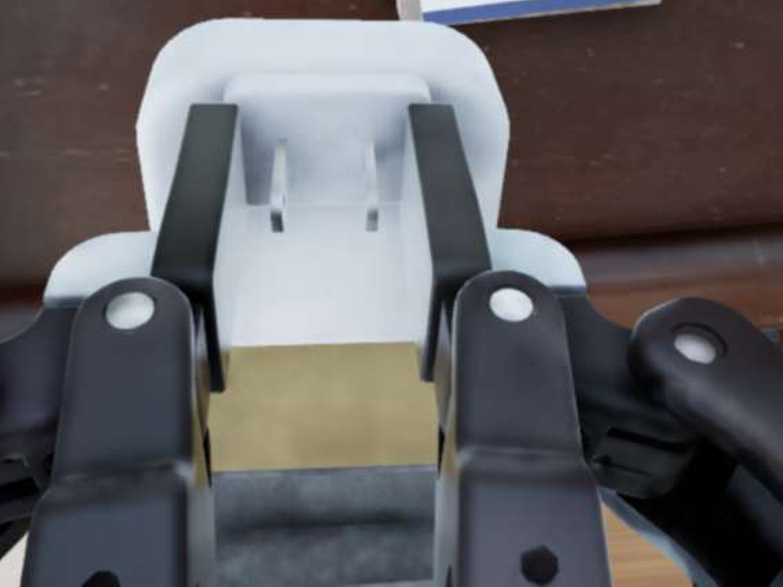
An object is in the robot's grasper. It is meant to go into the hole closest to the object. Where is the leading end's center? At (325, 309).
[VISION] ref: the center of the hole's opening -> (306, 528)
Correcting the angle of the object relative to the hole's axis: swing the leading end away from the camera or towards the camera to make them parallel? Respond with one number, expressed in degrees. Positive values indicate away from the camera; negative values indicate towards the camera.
-6.2

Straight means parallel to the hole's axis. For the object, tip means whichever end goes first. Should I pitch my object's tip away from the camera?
No.

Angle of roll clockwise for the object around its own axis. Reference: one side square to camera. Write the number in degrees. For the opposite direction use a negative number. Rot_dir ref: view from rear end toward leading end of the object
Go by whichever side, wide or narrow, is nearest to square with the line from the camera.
+0.3

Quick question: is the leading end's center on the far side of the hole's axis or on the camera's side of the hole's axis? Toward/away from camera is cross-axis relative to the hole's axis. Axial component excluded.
far side

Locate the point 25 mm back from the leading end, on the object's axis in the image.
(325, 214)

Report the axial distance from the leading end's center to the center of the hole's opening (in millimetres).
39.9

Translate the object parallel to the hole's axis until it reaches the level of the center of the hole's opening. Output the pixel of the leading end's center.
(325, 444)

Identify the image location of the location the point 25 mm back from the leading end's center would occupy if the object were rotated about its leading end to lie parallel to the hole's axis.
(326, 205)
